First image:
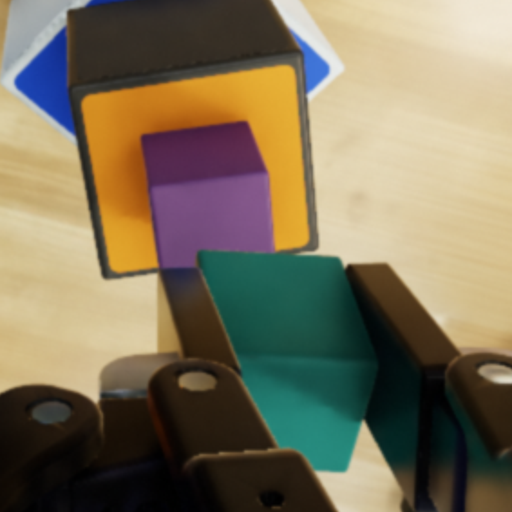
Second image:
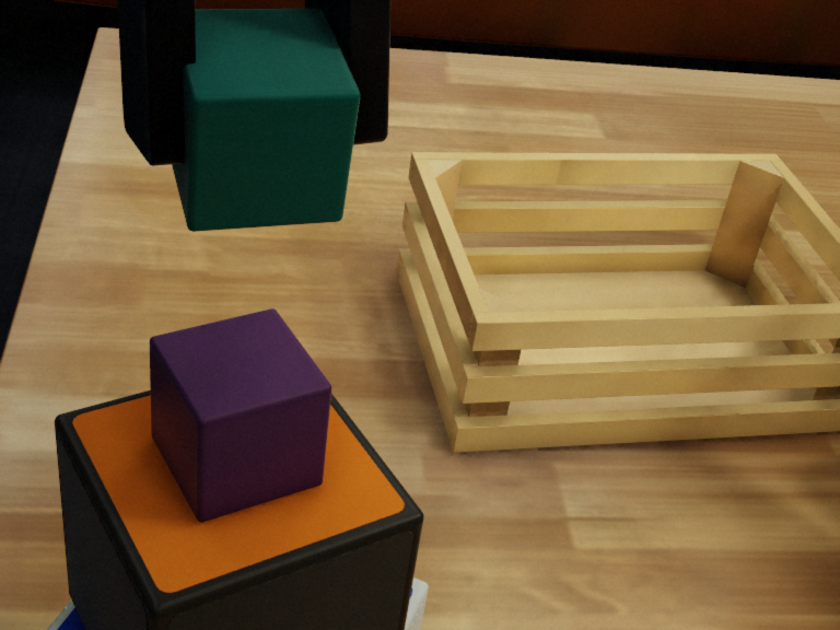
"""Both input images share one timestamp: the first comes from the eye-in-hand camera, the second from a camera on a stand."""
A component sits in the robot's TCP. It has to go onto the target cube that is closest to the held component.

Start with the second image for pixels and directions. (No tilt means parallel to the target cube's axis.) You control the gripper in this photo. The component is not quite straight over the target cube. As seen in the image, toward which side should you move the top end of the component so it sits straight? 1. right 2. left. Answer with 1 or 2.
2
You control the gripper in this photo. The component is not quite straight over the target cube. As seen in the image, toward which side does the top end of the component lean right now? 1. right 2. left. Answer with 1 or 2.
1
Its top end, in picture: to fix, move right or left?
left
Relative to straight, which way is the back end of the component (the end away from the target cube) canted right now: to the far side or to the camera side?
Camera side
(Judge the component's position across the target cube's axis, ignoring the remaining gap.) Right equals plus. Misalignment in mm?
1 mm
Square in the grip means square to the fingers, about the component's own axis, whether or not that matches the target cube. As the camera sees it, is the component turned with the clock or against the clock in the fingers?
with
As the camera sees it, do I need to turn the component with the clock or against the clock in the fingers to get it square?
against
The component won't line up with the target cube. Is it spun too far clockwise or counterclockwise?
It's spun 12° too far clockwise.
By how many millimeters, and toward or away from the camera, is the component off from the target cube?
6 mm away from the camera.
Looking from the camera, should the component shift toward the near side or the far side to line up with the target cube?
Near side
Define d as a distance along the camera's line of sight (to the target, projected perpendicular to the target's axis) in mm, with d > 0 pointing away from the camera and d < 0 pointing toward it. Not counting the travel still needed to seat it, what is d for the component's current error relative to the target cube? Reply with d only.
6
